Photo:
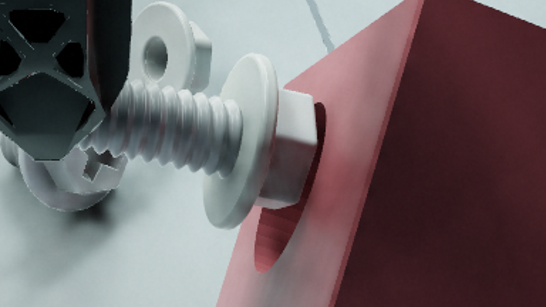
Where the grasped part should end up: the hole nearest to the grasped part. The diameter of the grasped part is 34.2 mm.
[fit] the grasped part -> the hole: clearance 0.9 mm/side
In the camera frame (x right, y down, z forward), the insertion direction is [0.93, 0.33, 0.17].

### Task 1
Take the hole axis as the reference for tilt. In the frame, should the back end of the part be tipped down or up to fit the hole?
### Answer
up
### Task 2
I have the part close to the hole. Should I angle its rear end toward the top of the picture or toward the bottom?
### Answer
Top
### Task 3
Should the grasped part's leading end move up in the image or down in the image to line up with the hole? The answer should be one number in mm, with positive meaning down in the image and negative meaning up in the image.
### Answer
6.7
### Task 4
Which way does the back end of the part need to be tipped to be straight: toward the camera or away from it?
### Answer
The back end needs to be tipped away from the camera.
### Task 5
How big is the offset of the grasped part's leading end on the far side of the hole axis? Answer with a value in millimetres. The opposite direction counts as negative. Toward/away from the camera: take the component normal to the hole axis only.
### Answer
-6.1
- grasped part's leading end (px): [297, 154]
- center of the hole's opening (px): [288, 187]
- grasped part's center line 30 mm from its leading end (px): [149, 122]
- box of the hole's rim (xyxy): [253, 102, 326, 273]
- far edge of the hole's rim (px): [271, 180]
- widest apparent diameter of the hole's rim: 180 px
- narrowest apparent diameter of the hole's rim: 41 px
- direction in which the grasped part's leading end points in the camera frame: [0.94, 0.18, 0.27]
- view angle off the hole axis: 77°
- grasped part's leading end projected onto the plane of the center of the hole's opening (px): [307, 157]
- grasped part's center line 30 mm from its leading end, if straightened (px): [152, 101]
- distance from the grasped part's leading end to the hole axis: 9.1 mm
